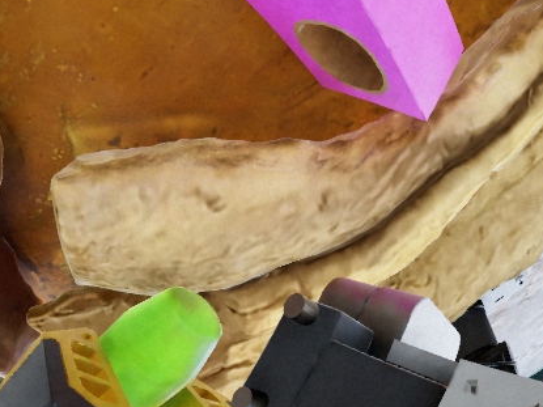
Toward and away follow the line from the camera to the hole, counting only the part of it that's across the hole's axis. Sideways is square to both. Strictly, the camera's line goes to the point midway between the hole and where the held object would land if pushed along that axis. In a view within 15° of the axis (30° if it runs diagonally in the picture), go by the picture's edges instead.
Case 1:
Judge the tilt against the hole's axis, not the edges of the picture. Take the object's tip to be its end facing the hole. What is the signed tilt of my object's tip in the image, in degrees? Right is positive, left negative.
4°
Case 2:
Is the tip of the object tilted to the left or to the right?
The tip is tilted to the right.
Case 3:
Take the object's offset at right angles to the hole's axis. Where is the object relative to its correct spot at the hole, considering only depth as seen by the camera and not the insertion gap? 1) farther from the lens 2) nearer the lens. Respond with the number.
2
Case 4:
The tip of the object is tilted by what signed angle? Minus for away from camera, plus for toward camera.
+7°
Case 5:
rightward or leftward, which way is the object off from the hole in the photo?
rightward
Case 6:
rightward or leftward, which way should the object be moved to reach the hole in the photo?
leftward
